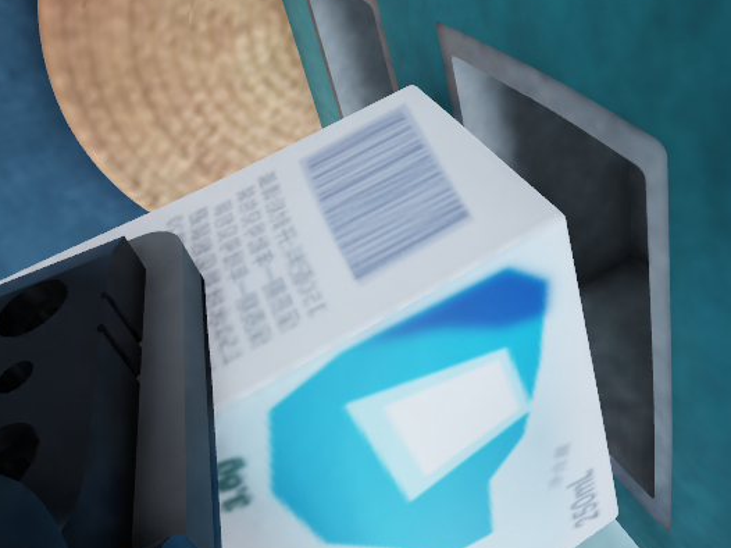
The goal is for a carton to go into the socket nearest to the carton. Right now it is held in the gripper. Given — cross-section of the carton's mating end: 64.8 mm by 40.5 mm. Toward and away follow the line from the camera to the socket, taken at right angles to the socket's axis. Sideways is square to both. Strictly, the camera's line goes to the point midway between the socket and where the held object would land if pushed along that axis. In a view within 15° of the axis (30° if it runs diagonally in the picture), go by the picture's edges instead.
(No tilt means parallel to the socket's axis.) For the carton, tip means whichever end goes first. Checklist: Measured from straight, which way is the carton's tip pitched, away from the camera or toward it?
The tip is pitched 5° toward the camera.
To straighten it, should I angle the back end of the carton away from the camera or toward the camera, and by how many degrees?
Toward the camera, 5 degrees
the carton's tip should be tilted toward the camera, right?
no
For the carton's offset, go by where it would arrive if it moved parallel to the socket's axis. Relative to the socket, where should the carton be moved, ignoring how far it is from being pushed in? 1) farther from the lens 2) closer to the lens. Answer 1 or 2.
2
